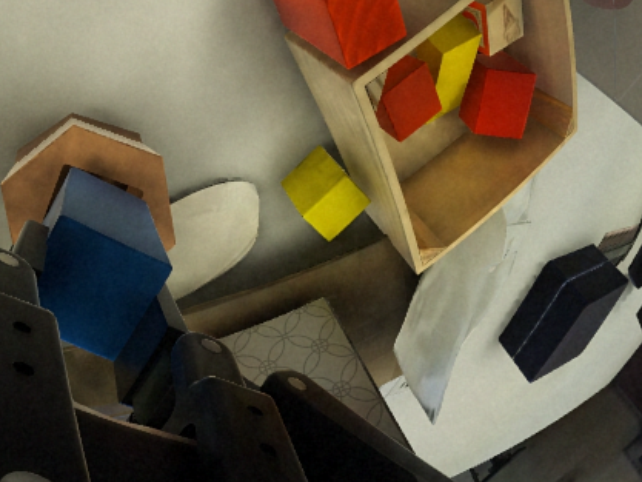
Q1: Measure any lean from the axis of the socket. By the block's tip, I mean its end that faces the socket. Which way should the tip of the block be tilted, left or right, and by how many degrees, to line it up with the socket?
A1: Left, 3 degrees
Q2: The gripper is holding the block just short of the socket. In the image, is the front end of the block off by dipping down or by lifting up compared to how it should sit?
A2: up
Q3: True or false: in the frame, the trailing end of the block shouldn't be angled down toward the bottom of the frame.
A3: True
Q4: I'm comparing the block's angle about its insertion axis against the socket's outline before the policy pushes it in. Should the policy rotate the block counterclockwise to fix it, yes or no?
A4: Yes.
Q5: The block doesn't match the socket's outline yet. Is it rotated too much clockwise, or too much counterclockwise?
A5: It's rotated too much clockwise.
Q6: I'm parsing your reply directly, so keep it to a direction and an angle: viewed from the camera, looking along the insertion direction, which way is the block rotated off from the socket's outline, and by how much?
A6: clockwise 7°
